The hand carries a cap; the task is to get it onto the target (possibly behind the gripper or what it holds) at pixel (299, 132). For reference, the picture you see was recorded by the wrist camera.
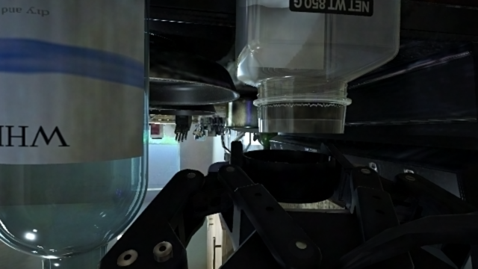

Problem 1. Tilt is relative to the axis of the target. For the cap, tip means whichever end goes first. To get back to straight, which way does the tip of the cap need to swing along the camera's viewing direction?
Away from the camera
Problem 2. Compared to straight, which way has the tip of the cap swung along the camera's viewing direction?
Toward the camera
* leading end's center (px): (286, 155)
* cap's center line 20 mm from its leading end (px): (285, 187)
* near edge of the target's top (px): (300, 132)
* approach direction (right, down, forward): [0.02, -1.00, -0.02]
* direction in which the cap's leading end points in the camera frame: [0.02, -1.00, -0.07]
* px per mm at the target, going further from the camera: 0.0
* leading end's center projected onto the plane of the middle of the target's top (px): (287, 132)
